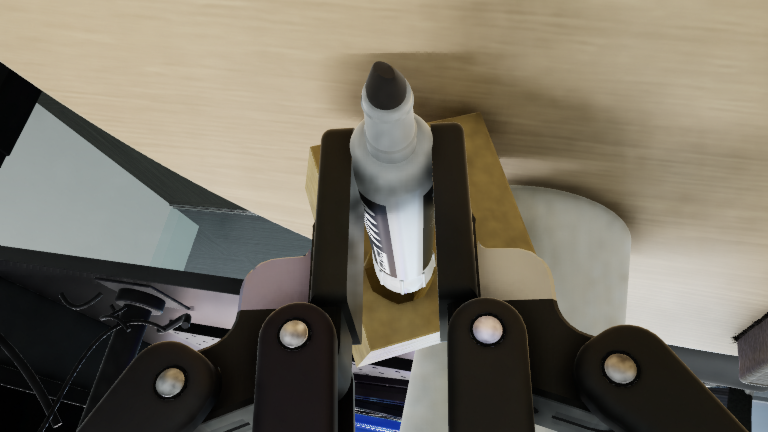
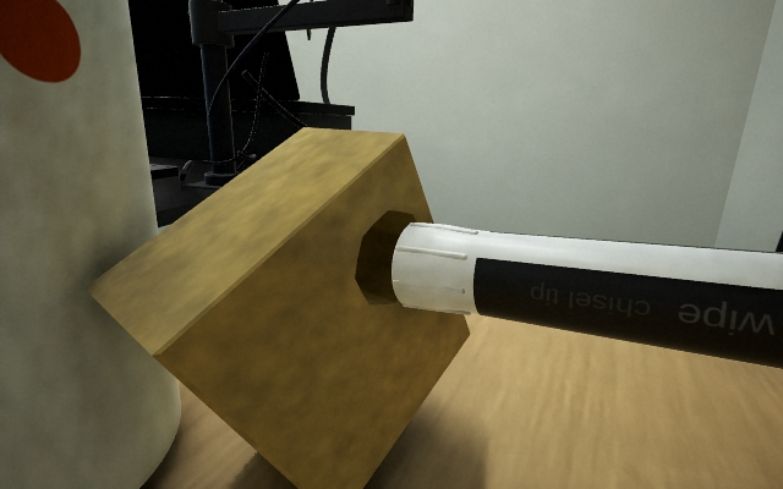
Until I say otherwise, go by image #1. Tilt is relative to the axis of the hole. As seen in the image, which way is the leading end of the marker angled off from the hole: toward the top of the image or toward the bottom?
top
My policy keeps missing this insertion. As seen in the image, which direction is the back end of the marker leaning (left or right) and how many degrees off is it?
Left, 12 degrees
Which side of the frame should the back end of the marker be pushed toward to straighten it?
Right
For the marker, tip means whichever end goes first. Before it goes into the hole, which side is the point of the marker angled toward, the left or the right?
It's angled toward the right.
